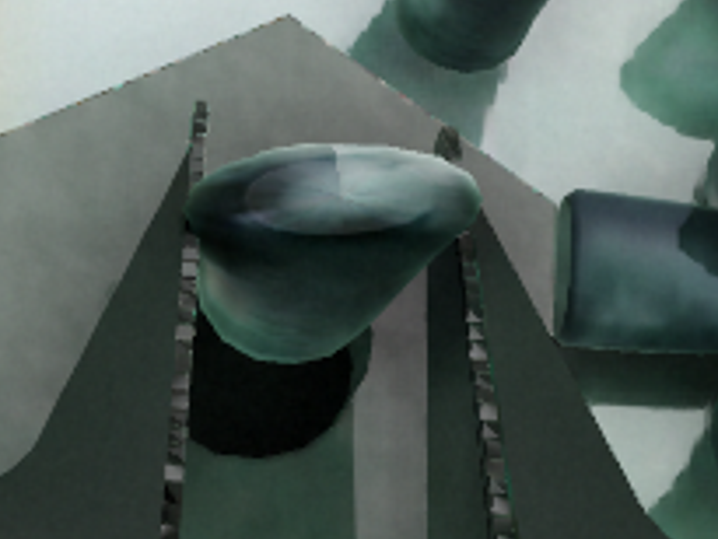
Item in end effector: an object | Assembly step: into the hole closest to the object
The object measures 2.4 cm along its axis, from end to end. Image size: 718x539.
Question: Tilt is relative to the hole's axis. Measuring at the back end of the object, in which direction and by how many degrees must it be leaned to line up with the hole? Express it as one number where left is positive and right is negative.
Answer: +3°
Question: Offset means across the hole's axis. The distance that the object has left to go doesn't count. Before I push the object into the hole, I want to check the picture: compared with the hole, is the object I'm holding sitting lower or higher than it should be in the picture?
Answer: higher
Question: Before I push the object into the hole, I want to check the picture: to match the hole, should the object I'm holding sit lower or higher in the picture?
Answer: lower
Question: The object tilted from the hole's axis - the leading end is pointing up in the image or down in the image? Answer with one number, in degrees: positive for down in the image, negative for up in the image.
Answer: -2
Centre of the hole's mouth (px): x=254, y=341
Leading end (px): x=287, y=267
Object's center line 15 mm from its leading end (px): x=315, y=229
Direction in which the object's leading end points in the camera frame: [-0.10, 0.33, 0.94]
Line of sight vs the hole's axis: 8°
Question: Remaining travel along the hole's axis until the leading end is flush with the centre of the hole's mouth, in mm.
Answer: Hard to tell when looking along the axis: probably 1 to 14 mm. A side view would help.
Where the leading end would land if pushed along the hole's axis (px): x=284, y=275
